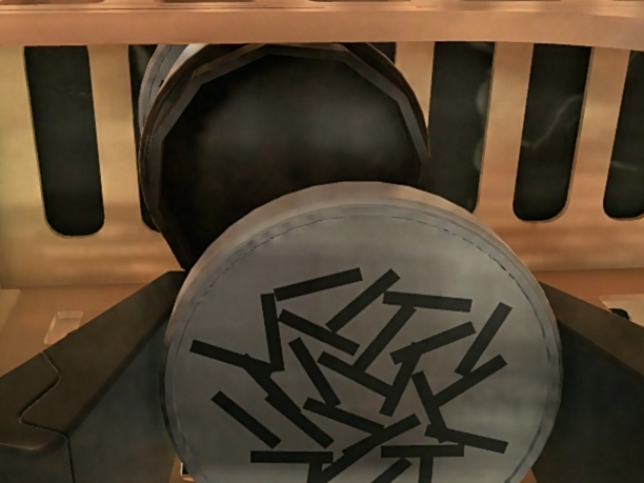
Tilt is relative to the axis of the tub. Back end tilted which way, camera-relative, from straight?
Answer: Toward the camera.
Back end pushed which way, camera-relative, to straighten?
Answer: Away from the camera.
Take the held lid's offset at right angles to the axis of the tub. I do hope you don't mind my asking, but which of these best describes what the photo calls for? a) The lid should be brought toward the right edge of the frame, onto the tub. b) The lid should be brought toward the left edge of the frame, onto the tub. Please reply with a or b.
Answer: b
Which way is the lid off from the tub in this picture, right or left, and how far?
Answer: Right, 2.5 mm
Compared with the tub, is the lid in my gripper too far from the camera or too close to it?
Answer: It's too far from the camera.
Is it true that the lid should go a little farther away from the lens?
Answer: No
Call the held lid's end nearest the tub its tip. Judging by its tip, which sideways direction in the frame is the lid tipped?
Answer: Right
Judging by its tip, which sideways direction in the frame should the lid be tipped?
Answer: Left
